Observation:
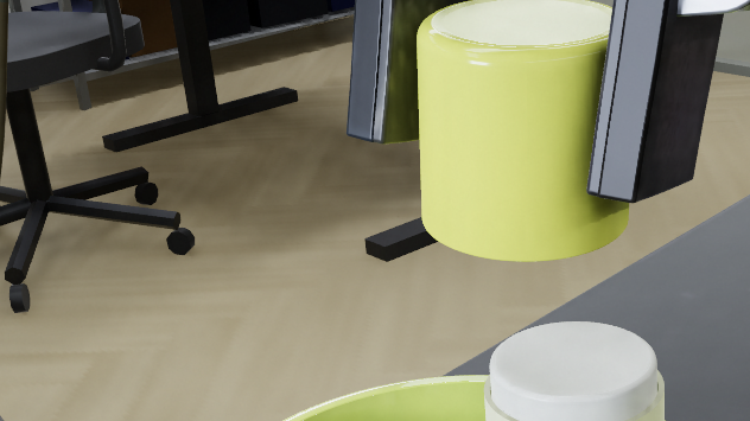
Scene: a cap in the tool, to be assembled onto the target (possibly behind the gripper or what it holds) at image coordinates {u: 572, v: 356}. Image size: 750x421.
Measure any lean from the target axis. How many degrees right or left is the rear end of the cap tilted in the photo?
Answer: 3° right.
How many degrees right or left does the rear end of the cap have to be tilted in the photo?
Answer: 3° left.
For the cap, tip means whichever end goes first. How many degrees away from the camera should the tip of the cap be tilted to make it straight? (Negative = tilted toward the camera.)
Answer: -4°
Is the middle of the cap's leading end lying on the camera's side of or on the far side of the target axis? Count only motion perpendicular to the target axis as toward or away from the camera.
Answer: Far side
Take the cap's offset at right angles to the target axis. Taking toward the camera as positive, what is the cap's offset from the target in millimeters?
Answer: -9 mm
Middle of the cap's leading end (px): (524, 215)
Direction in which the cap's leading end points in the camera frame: [0.03, 0.88, 0.47]
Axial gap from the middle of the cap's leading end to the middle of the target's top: 19 mm
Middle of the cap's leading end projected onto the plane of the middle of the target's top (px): (529, 331)
